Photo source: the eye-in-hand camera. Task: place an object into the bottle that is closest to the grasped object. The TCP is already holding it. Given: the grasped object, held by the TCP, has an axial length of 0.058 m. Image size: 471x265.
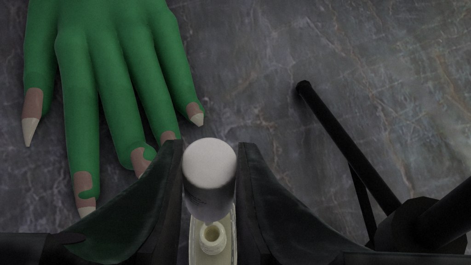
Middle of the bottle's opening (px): [211, 233]
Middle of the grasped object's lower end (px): [209, 223]
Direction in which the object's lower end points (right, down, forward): [-0.04, 0.45, 0.89]
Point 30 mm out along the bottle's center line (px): [210, 213]
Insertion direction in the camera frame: [-0.03, 0.42, 0.91]
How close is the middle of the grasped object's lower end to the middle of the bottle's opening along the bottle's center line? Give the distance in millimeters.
Hard to tell when looking along the axis: probably 6 to 28 mm. A side view would help.
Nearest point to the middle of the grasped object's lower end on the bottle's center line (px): [211, 220]
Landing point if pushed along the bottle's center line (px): [210, 235]
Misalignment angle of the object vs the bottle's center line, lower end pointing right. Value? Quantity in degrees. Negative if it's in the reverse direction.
-0.8
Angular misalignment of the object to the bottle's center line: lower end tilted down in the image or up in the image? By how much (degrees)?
Down, 2.0 deg
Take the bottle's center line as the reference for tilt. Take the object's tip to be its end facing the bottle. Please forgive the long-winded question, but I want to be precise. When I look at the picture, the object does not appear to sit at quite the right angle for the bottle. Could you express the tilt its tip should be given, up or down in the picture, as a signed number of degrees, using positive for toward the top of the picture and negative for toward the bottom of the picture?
+2.0°
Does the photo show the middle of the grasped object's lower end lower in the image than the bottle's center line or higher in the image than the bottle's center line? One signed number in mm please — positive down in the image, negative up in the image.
0.9
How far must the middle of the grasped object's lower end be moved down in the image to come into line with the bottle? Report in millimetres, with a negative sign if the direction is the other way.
-0.9
